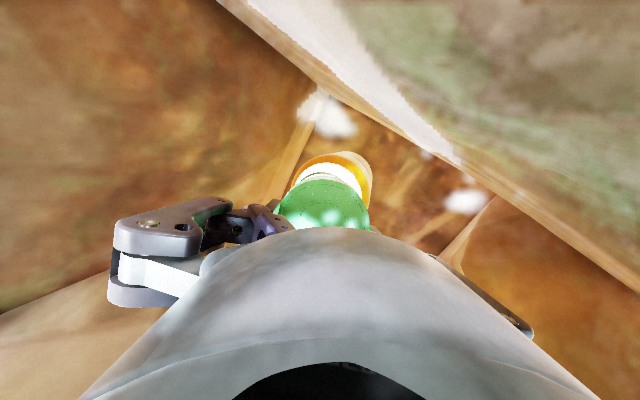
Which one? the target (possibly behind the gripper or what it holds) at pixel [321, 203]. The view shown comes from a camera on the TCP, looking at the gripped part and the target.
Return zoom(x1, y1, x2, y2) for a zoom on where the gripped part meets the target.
zoom(220, 140, 400, 320)
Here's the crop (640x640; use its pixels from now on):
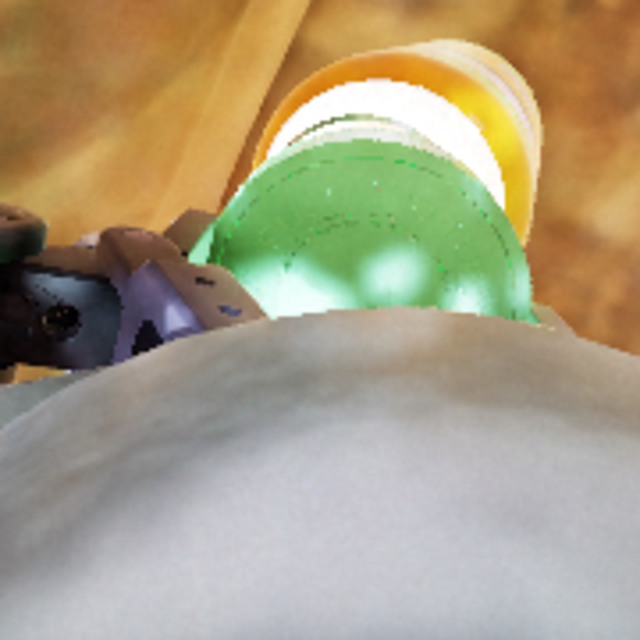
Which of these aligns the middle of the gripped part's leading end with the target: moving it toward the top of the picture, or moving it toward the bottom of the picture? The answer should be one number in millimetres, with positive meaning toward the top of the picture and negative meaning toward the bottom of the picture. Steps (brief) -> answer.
Leading end at (363, 278), target at (361, 225)
Gap along the axis ≈ 32.9 mm
Pushed straight on, it lands at (392, 242)
Its miss has a component of 15.0 px toward the bottom of the picture
Scale that way ≈ 3.6 px/mm
Offset = 15.0 / 3.6 = 4.2 mm
Final answer: 4.2
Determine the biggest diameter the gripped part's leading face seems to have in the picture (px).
305
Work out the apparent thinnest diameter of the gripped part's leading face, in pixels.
288
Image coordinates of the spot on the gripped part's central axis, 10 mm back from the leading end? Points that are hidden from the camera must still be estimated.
(363, 293)
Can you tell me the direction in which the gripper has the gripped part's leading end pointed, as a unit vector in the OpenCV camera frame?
[0.01, -0.24, 0.97]
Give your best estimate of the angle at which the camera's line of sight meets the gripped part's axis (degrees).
19
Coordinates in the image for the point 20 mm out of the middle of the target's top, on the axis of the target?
(342, 244)
